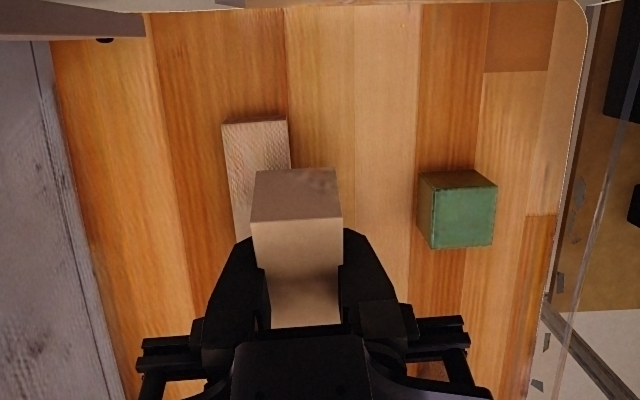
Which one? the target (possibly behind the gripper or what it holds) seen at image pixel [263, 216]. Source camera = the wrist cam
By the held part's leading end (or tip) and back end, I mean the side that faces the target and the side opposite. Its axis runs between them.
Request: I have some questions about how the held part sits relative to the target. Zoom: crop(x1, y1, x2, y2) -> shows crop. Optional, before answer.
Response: crop(60, 10, 450, 400)
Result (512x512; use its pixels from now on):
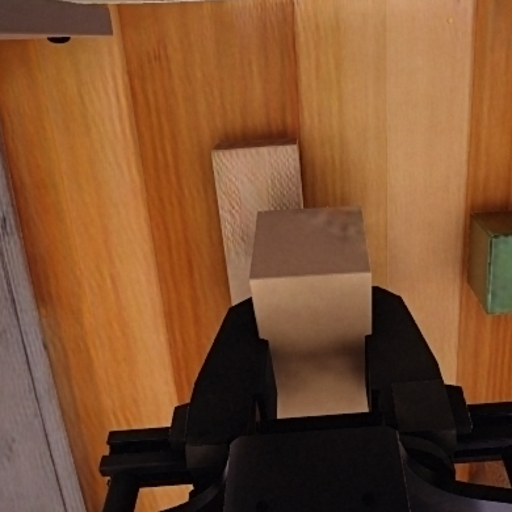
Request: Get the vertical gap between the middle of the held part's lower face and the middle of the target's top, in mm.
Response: 30.0 mm
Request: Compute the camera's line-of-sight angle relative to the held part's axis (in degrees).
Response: 42°
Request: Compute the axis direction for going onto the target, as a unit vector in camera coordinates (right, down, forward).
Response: [-0.04, -0.35, 0.94]
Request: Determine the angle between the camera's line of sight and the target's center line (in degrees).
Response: 23°
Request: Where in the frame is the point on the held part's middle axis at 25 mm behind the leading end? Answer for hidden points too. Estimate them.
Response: [317, 349]
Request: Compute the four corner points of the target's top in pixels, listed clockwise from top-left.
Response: [209, 148], [297, 143], [316, 374], [241, 379]
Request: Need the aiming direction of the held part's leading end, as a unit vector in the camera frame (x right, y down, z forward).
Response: [-0.05, -0.62, 0.78]
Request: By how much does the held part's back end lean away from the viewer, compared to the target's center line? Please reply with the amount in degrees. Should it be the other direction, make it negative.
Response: 17
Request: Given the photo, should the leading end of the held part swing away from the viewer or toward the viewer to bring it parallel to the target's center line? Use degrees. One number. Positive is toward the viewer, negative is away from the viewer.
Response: -17
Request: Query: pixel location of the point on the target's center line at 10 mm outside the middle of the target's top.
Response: [264, 281]
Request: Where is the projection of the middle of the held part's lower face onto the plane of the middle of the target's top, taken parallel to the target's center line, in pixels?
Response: [316, 254]
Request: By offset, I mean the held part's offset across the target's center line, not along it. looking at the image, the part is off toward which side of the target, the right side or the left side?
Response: the right side
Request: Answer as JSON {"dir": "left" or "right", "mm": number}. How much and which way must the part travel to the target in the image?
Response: {"dir": "left", "mm": 17.0}
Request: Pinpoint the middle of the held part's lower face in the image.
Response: [316, 288]
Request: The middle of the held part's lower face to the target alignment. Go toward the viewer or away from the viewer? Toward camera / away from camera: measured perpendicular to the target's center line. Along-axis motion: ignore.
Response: away
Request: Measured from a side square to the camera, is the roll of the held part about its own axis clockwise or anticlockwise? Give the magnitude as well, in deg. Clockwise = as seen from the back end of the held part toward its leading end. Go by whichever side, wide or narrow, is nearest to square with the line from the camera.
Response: anticlockwise, 3°
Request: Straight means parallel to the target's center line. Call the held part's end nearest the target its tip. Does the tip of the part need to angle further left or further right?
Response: Further right
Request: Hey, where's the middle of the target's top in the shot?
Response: [267, 270]
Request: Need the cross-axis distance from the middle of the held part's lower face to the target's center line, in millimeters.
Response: 19.2 mm
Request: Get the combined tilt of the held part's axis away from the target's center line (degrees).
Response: 18°
